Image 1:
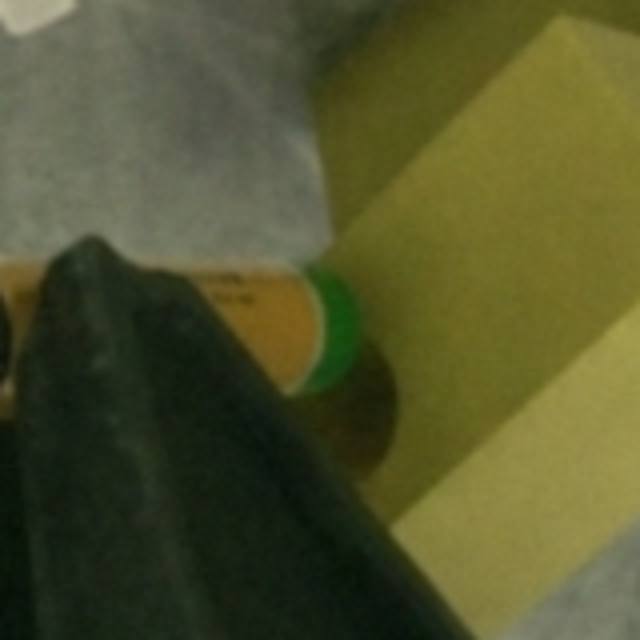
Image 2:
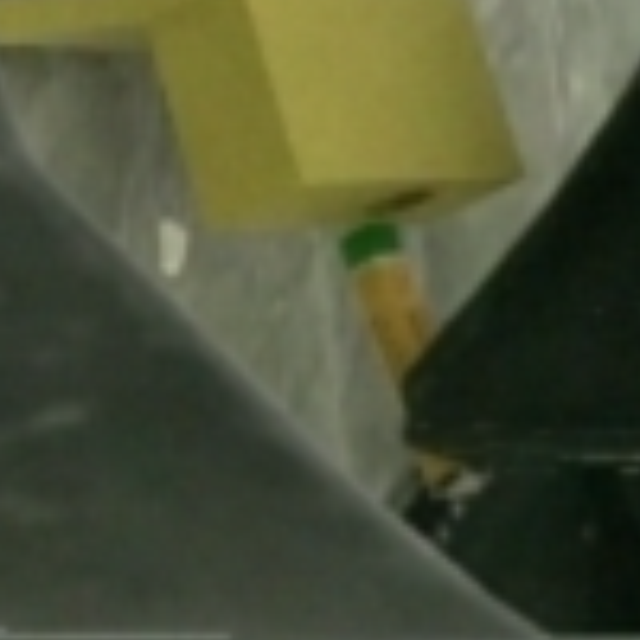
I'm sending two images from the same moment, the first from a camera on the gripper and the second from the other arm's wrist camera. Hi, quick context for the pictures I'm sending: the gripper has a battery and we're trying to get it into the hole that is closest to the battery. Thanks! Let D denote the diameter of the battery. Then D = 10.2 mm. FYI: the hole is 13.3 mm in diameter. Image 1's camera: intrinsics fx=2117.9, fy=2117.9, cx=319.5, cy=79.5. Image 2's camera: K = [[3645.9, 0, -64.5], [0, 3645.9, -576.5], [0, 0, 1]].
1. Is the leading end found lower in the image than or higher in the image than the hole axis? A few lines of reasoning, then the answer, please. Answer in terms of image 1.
Leading end at [314, 325], hole at [330, 407]
Gap along the axis ≈ 2.4 mm
Pushed straight in, it lands at [333, 327]
Its miss has a component of 80.7 px toward the top of the picture
Scale that way ≈ 12.88 px/mm
Offset = 80.7 / 12.88 = 6.3 mm
Final answer: Higher

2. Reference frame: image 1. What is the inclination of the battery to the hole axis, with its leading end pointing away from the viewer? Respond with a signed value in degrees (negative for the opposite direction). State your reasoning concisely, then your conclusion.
Leading end at [314, 325]
30 mm back along its center line: [77, 335]
If it were straight, that would be at [28, 303]
The difference has a component of 46.2 px toward the viewer
At about 10.42 px/mm, that's 46.2 / 10.42 = 4.4 mm
Its tail end leans asin(4.4 / 30) = 8° that way, so its leading end points away from the viewer
Final answer: 8
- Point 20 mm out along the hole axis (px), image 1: [152, 402]
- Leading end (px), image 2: [363, 229]
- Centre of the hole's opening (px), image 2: [396, 203]
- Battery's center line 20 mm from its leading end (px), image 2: [408, 343]
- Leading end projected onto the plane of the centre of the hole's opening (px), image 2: [359, 215]
